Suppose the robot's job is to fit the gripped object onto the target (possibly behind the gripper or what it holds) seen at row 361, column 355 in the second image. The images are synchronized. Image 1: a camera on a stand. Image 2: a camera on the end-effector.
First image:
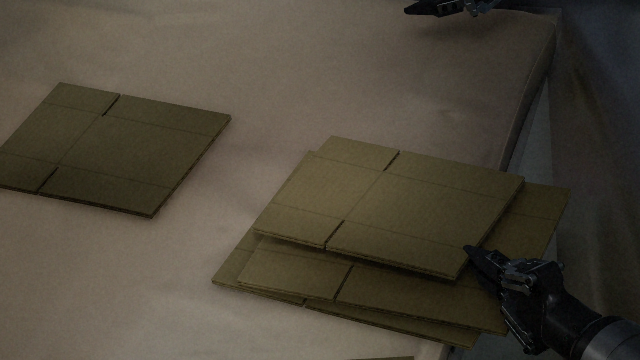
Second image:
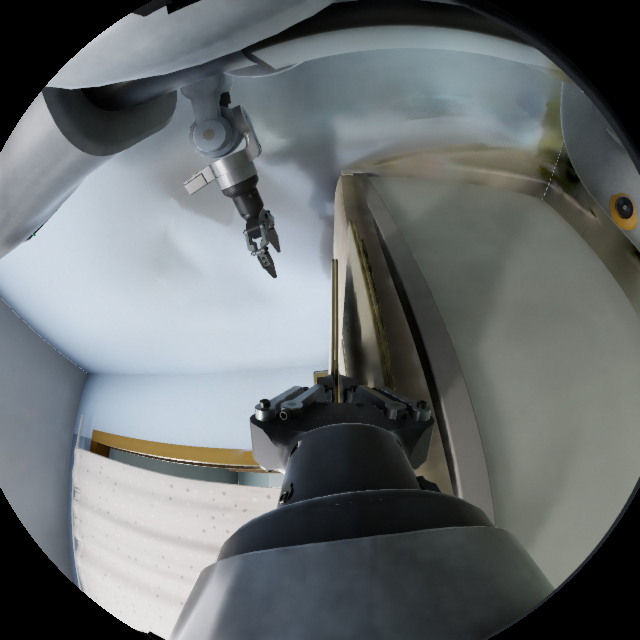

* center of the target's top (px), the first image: (405, 234)
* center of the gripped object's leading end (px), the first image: (389, 206)
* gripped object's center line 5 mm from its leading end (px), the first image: (389, 202)
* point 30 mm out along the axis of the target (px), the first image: (403, 210)
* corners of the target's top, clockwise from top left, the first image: (317, 147), (572, 188), (506, 332), (234, 281)
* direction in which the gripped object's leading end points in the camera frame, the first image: [0.04, 0.83, 0.55]
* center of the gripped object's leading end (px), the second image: (334, 361)
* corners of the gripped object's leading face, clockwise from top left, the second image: (338, 258), (338, 426), (331, 428), (333, 331)
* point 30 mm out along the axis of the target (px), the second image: (331, 363)
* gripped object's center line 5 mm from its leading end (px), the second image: (331, 361)
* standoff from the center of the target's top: 25.0 mm
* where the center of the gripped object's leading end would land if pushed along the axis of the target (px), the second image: (353, 359)
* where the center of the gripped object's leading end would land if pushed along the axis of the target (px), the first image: (392, 226)
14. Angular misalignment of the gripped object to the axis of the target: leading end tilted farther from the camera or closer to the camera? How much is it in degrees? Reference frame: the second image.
0°
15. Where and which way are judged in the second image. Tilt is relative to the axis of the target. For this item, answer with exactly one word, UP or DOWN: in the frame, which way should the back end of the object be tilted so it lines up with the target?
DOWN
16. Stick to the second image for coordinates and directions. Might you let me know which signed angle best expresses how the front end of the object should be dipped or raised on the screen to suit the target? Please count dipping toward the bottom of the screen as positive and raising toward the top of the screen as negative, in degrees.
-7°
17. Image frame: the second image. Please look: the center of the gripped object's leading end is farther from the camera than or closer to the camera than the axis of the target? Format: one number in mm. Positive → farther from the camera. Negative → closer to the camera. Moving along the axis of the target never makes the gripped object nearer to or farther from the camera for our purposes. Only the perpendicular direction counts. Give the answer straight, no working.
+18.4
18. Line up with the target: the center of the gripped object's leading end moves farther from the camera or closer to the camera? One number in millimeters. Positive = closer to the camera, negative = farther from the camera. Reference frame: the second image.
+18.4
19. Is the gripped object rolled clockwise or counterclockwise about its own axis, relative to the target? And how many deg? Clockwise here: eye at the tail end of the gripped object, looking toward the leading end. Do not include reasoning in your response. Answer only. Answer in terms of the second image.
clockwise, 3°
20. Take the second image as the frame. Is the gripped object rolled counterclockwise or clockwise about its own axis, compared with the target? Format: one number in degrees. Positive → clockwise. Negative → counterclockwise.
+3
